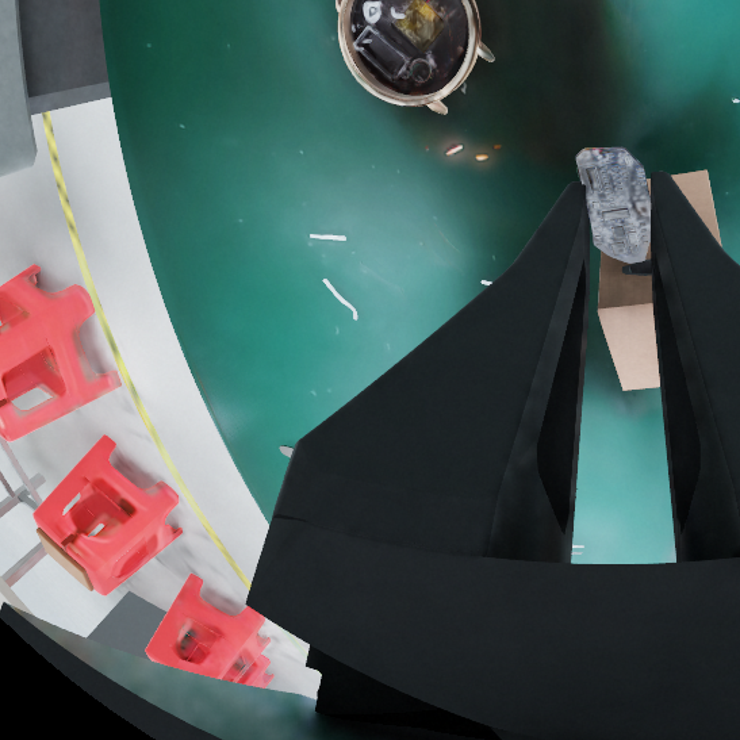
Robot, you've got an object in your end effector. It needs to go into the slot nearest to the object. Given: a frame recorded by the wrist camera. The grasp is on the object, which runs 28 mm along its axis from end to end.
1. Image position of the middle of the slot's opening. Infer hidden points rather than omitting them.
x=664, y=265
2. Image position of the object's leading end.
x=633, y=261
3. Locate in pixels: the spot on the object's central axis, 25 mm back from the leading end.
x=606, y=161
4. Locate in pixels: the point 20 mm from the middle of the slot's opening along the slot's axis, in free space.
x=649, y=190
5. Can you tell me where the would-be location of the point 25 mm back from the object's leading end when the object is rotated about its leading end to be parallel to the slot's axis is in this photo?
x=610, y=161
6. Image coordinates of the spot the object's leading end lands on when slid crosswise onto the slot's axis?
x=661, y=249
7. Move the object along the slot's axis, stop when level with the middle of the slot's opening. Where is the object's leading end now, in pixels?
x=637, y=277
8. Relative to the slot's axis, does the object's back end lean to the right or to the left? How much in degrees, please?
left, 1°
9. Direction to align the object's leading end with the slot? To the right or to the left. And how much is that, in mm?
right, 6 mm
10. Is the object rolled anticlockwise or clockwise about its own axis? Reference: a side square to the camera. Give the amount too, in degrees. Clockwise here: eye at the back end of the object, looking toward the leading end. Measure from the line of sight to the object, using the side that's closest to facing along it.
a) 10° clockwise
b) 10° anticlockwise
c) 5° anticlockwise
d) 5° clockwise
a
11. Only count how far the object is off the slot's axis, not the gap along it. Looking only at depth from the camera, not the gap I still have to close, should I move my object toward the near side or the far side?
Toward the far side.
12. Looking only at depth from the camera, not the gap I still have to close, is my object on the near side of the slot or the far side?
It's on the near side.
